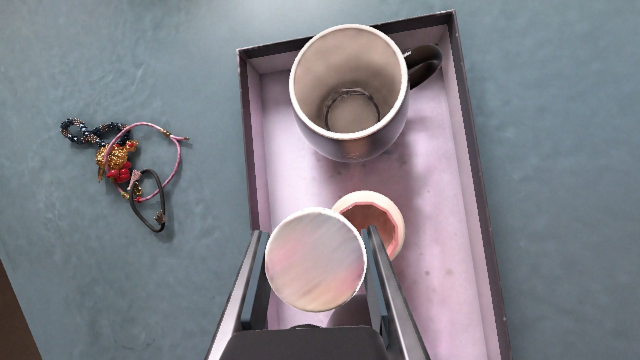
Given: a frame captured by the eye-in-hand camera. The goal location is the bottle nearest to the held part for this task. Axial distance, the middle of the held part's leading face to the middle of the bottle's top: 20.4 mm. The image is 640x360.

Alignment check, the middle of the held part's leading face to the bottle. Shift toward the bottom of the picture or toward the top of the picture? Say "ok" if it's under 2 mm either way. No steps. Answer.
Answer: Up
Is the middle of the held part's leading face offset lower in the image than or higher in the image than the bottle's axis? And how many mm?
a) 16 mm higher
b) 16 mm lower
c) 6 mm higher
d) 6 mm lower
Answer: d
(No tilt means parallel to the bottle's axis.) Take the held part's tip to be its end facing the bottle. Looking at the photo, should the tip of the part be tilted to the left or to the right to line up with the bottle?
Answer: To the right.
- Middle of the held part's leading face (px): (316, 251)
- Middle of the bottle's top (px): (364, 234)
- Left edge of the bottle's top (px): (331, 234)
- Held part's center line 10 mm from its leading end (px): (315, 256)
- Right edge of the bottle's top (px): (399, 235)
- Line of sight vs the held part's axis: 11°
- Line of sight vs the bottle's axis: 7°
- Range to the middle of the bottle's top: 15.2 cm
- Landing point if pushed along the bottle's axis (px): (322, 244)
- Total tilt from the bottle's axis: 9°
